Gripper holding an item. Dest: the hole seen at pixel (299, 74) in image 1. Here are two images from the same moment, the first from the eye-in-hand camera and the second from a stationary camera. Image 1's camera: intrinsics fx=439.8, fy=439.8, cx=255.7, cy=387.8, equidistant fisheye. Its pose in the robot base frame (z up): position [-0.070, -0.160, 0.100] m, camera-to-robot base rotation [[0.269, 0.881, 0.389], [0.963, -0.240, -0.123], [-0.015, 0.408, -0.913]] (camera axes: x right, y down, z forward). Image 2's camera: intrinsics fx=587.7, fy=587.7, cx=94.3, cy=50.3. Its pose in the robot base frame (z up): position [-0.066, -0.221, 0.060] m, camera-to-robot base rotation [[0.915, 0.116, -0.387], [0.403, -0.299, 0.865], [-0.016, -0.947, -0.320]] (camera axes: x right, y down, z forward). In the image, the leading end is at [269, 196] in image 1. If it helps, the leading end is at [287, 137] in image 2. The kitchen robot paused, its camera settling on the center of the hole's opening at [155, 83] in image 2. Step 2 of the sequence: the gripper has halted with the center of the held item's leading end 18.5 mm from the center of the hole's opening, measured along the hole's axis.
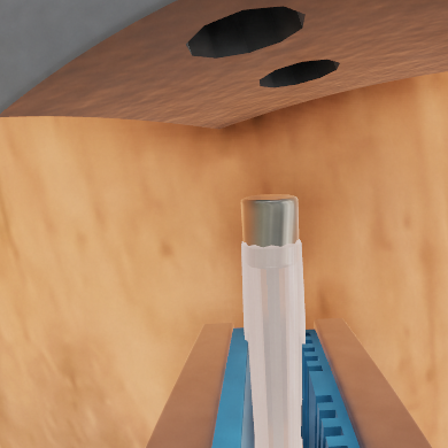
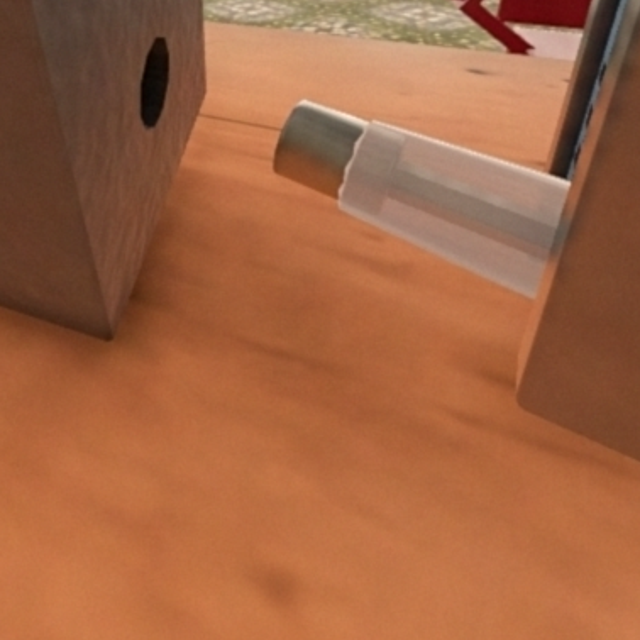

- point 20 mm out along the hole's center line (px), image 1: [332, 190]
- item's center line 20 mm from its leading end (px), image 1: [274, 313]
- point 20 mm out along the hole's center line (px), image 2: [309, 105]
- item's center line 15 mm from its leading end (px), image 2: [437, 195]
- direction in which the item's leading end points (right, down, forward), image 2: [-0.80, -0.30, 0.52]
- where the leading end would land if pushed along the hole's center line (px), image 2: [130, 110]
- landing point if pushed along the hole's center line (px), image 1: [236, 88]

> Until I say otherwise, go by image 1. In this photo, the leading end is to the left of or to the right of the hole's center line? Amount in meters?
0.0099 m left

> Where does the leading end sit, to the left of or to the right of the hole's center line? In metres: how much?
0.0099 m left

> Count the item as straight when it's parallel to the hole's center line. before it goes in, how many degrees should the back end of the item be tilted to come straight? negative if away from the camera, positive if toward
+7°

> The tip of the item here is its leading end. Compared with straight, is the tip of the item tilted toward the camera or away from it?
The tip is tilted 7° toward the camera.

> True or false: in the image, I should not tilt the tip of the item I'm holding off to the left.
False

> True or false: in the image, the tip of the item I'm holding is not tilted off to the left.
True

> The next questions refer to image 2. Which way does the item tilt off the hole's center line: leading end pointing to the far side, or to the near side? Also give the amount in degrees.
9° to the far side

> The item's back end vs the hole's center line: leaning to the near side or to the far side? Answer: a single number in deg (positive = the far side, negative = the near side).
-9
